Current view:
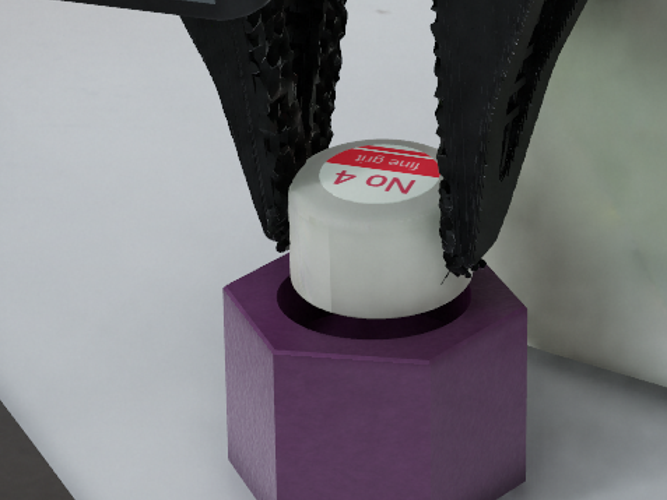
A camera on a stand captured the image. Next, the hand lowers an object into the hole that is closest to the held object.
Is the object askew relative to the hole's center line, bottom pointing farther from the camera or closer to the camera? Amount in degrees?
Farther, 4°

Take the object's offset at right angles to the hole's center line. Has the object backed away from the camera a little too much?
Yes

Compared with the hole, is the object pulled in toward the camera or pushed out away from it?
Pushed out

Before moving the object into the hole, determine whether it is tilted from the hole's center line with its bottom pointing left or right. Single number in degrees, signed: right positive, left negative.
1

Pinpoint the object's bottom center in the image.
(381, 272)

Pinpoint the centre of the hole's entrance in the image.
(374, 295)

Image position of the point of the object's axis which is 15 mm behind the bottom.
(378, 193)

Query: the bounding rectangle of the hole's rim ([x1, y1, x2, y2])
[276, 252, 471, 339]

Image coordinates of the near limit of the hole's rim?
(374, 339)

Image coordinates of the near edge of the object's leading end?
(382, 319)

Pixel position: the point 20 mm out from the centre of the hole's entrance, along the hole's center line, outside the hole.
(373, 185)

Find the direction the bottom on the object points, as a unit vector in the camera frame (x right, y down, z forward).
[0.02, 0.85, 0.52]

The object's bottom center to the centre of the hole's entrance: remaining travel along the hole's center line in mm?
2.6 mm

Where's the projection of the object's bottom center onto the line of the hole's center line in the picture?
(374, 281)
